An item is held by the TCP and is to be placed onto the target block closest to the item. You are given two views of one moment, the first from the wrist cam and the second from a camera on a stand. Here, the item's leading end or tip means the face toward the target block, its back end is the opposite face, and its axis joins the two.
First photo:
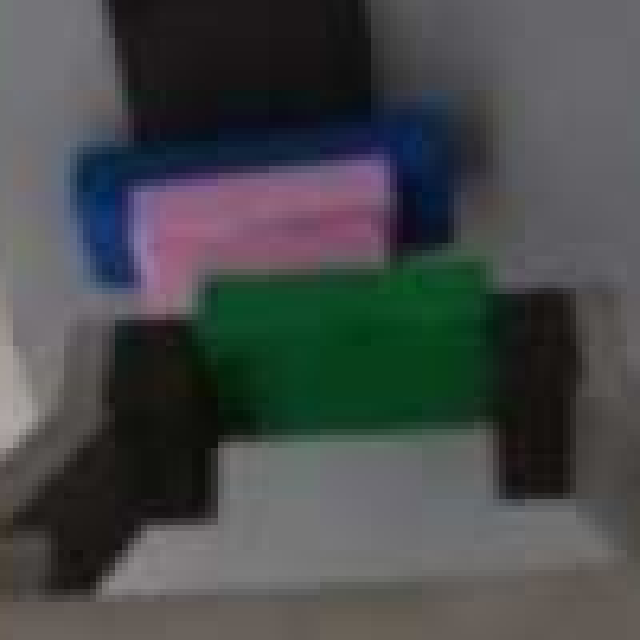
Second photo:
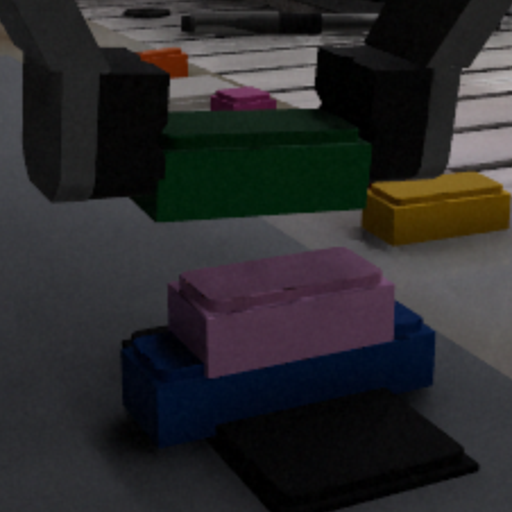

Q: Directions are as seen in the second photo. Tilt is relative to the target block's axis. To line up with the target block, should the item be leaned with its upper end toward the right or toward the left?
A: Its upper end should be leaned toward the left.

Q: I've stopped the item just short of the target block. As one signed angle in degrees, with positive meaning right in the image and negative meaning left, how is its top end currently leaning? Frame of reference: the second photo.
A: 3.8°

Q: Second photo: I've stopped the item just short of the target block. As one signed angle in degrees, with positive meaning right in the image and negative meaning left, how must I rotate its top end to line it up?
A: -3.8°

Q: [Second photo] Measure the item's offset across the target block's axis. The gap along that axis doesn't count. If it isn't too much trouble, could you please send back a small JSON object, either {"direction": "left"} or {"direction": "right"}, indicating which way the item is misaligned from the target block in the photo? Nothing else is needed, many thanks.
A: {"direction": "left"}

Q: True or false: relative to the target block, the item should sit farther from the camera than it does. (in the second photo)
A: True

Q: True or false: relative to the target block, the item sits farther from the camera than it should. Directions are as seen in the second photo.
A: False
